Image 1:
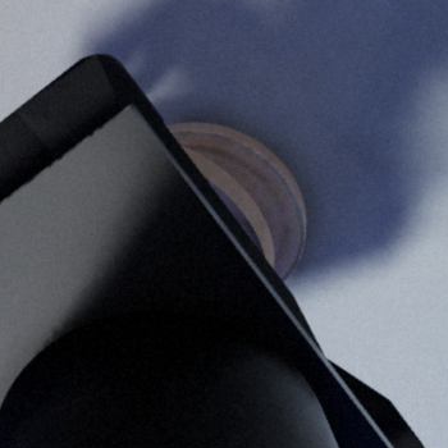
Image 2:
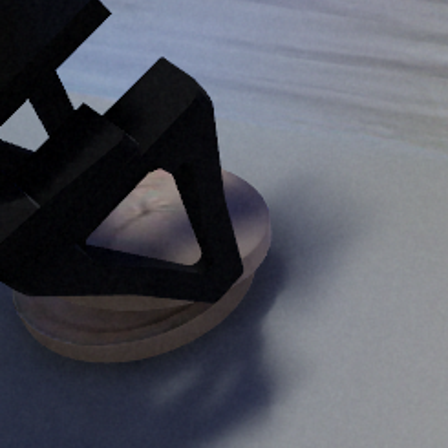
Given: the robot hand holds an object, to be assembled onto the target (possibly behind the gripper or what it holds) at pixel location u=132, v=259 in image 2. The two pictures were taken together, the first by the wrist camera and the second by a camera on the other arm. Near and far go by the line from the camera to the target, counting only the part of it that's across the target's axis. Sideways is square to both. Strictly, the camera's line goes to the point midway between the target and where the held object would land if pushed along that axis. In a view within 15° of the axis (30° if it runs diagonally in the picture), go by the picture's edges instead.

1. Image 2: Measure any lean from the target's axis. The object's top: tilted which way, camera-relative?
Away from the camera.

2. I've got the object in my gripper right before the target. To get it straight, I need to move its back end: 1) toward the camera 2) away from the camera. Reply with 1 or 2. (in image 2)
1

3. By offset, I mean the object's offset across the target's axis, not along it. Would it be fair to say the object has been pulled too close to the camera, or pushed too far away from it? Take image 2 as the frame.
pulled

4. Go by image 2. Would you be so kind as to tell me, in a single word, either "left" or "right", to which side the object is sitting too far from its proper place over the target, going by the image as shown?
right

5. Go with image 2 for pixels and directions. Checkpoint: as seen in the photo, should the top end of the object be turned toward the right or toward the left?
left
